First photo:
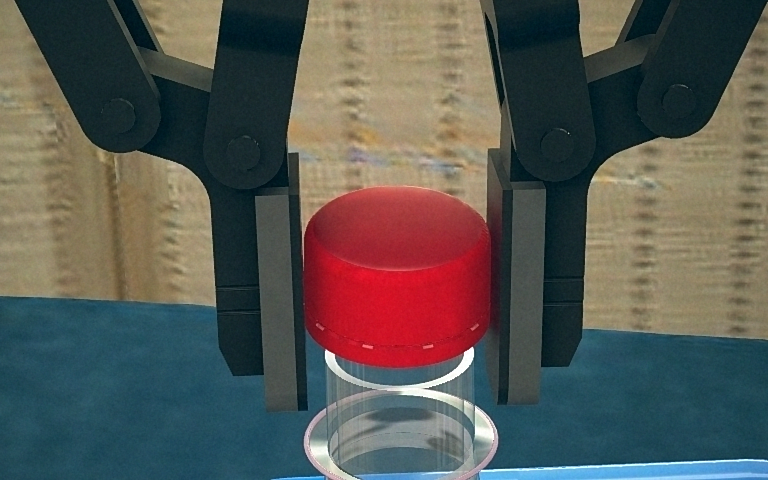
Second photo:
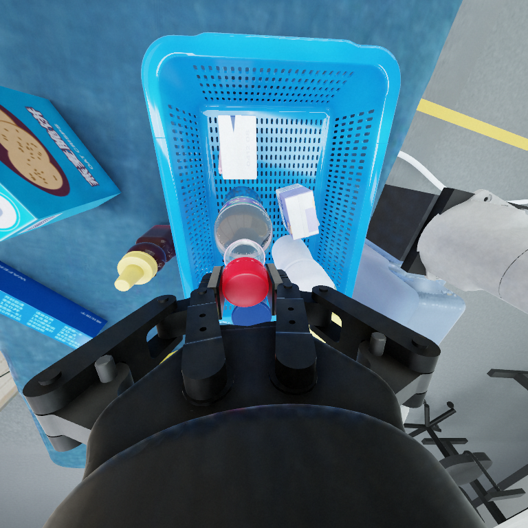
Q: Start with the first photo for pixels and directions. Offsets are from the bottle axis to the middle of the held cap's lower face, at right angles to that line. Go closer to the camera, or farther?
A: Farther.

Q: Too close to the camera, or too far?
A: Too close.

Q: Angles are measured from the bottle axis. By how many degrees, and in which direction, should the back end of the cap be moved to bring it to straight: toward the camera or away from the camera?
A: 5.0°, away from the camera

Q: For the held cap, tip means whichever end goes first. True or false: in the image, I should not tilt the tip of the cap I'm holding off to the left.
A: True

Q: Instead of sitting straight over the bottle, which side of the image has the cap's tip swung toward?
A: Left

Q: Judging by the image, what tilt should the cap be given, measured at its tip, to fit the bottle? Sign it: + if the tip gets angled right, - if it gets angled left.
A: 1.6°
